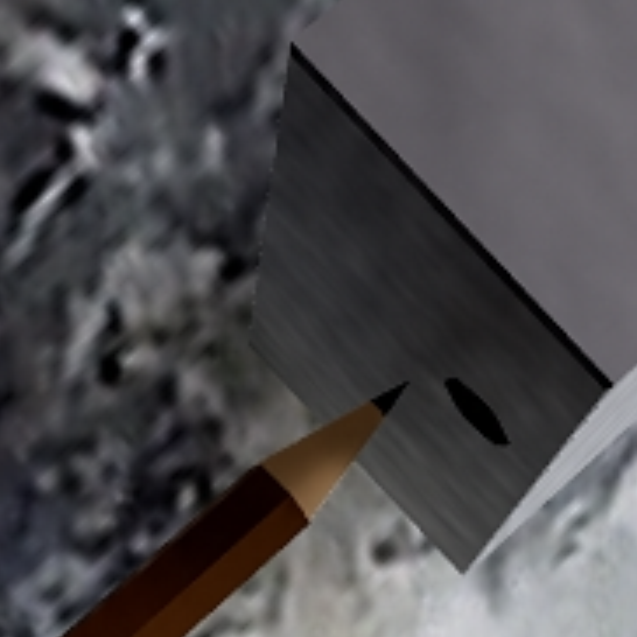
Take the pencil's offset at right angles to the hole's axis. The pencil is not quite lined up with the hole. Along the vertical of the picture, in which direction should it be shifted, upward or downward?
Downward

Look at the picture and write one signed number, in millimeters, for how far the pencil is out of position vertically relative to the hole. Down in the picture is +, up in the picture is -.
-5.8 mm

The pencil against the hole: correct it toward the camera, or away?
toward the camera
